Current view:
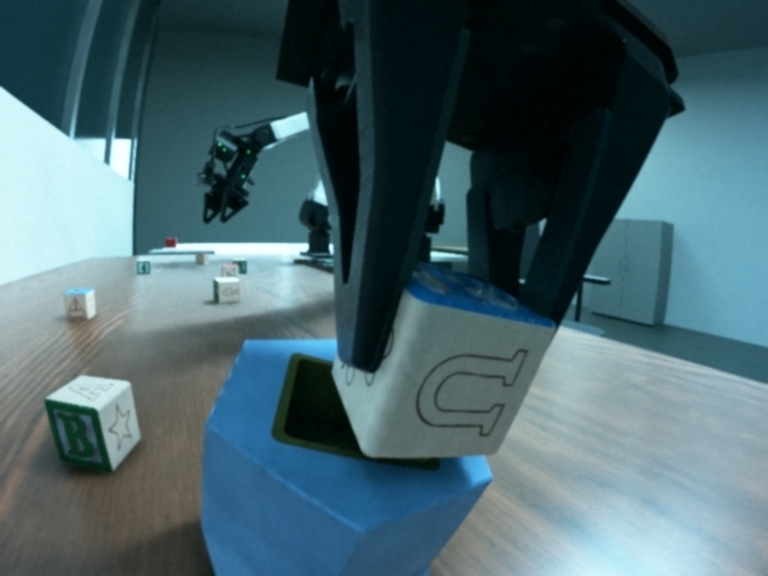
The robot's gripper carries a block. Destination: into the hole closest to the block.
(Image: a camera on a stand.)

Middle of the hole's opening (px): (357, 406)
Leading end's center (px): (409, 414)
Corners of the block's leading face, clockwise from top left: (329, 371), (439, 383), (499, 457), (362, 459)
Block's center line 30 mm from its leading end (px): (457, 285)
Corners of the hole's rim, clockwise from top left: (299, 357), (410, 383), (430, 463), (282, 435)
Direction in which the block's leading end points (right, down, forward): [-0.29, 0.93, 0.23]
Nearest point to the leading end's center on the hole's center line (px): (364, 386)
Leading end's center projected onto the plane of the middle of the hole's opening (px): (401, 433)
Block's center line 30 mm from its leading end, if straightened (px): (462, 289)
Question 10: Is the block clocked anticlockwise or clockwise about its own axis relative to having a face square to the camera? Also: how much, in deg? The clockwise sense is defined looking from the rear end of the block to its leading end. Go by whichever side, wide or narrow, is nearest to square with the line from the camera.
Anticlockwise, 33°
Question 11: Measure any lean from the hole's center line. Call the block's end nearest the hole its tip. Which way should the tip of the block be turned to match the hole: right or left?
Left
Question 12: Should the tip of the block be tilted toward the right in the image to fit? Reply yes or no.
no
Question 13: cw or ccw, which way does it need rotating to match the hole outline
cw
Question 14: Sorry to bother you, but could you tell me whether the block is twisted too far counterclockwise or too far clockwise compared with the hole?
Counterclockwise
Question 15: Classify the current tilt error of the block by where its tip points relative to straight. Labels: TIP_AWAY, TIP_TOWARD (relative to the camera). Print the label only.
TIP_TOWARD
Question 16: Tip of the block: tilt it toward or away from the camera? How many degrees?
Away, 4°
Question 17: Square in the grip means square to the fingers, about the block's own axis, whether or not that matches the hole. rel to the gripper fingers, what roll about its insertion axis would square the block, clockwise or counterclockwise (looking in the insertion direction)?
clockwise
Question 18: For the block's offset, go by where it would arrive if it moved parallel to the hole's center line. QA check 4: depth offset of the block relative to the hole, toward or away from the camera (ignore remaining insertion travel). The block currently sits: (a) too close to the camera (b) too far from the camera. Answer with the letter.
a
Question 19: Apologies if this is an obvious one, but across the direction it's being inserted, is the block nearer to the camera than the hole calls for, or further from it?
nearer
